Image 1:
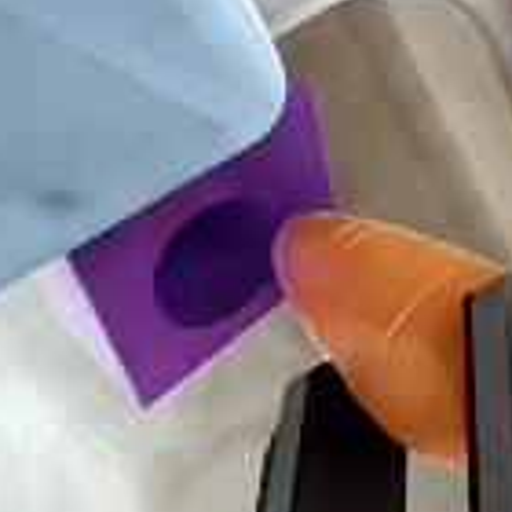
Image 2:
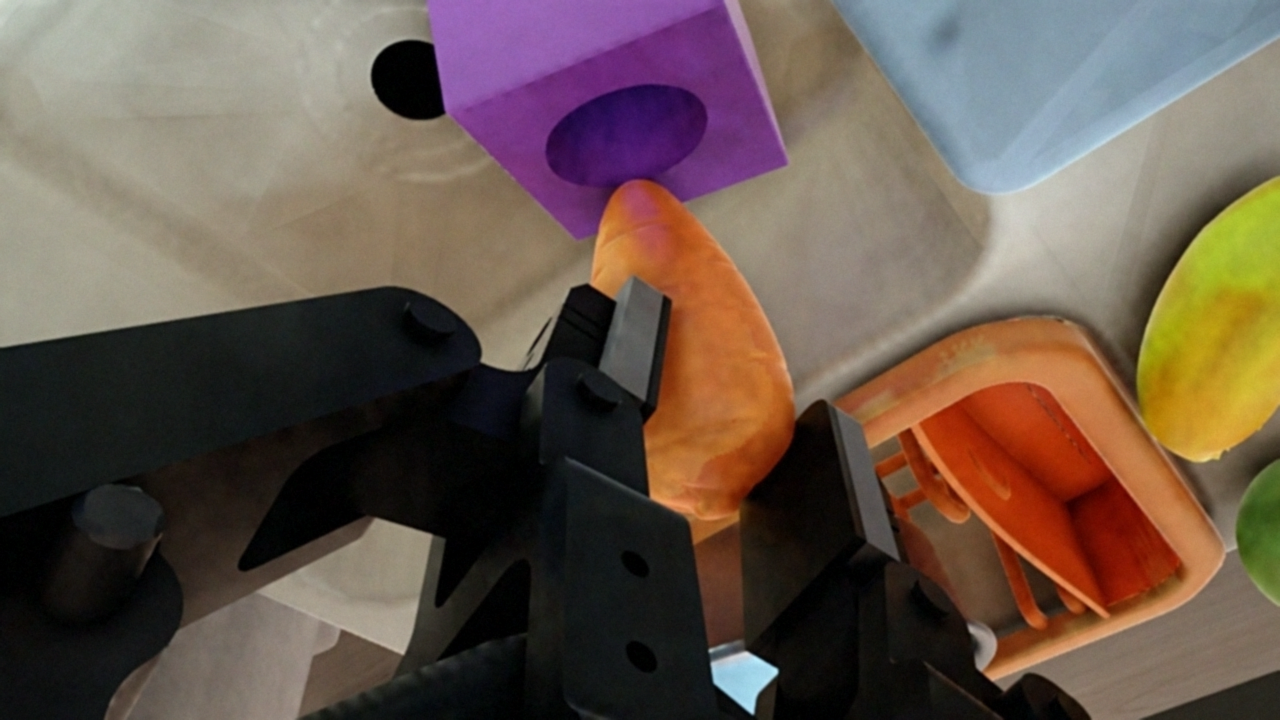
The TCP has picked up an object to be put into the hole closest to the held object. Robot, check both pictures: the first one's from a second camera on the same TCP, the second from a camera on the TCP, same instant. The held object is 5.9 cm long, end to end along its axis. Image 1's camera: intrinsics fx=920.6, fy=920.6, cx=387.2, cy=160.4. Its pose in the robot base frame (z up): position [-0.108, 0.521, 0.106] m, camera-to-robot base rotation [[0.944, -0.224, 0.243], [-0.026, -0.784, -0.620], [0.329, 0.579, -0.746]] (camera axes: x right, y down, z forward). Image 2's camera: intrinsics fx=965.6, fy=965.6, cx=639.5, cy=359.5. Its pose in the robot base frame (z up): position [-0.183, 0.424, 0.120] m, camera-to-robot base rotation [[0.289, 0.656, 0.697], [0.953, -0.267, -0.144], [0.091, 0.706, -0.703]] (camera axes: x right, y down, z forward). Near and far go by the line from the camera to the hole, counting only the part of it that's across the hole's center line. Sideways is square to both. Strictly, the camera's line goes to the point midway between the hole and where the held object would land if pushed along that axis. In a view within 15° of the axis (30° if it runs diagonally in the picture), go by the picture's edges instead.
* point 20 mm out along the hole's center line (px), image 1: x=295, y=323
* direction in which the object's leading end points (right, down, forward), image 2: [-0.22, -0.91, 0.35]
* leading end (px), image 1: x=285, y=232
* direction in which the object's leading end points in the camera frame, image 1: [-0.70, -0.41, 0.59]
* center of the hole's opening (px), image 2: x=627, y=139
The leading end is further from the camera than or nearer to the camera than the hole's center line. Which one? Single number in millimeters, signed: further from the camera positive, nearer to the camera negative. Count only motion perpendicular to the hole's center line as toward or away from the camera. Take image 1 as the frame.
9
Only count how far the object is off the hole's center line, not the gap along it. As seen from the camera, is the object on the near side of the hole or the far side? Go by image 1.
far
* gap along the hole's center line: 0 mm
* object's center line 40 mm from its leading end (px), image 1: x=445, y=349
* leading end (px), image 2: x=636, y=185
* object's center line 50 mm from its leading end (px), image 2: x=708, y=459
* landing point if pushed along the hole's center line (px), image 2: x=635, y=183
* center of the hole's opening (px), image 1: x=221, y=262
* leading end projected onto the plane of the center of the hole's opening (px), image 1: x=284, y=231
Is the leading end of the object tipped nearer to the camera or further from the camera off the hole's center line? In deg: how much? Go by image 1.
further, 1°
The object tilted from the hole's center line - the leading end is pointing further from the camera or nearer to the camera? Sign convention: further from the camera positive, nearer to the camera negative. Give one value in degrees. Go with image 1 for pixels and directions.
1
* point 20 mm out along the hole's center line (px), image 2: x=654, y=250
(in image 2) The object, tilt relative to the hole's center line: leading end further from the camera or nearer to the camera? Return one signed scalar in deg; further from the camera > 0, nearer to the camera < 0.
0
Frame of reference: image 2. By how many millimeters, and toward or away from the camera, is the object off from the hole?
14 mm away from the camera.
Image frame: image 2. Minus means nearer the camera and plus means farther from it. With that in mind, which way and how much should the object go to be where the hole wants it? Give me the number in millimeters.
-14 mm
